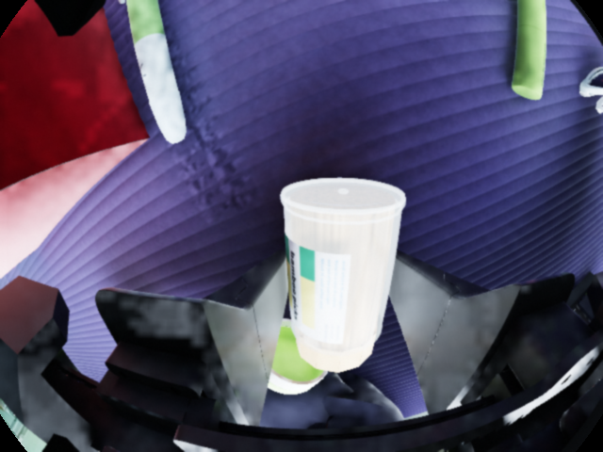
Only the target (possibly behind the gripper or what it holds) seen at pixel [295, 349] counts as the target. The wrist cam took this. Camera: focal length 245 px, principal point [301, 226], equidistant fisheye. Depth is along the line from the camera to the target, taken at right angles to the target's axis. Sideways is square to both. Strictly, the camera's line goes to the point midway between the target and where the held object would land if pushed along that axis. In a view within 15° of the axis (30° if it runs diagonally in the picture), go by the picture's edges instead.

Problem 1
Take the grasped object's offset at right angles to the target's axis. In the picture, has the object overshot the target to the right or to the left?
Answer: It has overshot to the right.

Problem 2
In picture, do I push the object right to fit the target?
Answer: No

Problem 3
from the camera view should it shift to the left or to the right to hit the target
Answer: to the left

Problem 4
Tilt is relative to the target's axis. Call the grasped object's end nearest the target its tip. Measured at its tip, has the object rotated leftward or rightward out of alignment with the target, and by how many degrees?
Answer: Rightward, 24°

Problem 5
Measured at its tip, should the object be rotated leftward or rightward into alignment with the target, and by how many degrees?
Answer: Leftward, 24°

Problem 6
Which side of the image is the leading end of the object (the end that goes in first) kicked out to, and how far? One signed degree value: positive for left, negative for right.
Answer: -24°
